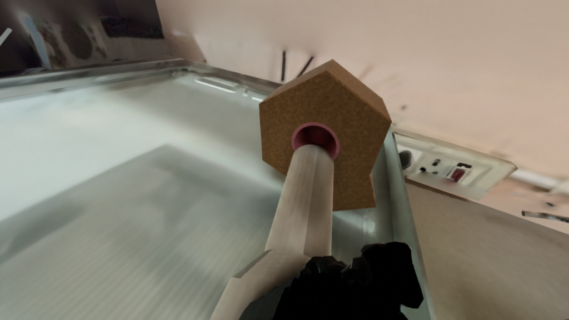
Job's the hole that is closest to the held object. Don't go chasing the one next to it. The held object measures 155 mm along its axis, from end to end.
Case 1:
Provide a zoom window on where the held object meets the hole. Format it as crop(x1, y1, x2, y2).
crop(220, 60, 460, 300)
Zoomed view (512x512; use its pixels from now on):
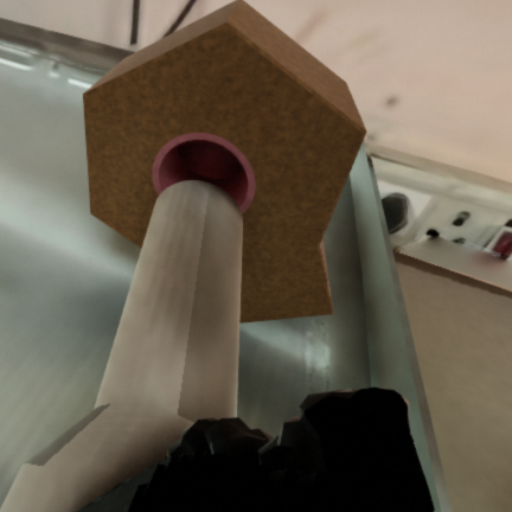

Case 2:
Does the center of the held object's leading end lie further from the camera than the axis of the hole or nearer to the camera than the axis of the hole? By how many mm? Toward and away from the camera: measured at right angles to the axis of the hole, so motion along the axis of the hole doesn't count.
2 mm nearer

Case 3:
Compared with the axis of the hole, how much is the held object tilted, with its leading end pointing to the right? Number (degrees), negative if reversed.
-1

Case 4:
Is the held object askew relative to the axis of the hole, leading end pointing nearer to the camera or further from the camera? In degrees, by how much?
2° further

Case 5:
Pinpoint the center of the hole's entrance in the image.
[202, 181]

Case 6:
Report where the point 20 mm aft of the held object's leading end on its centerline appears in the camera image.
[178, 299]

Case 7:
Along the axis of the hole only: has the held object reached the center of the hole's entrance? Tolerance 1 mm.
No

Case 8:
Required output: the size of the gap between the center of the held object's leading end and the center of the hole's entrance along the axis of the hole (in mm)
15

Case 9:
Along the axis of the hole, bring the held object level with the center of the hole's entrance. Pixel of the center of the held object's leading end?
[209, 176]
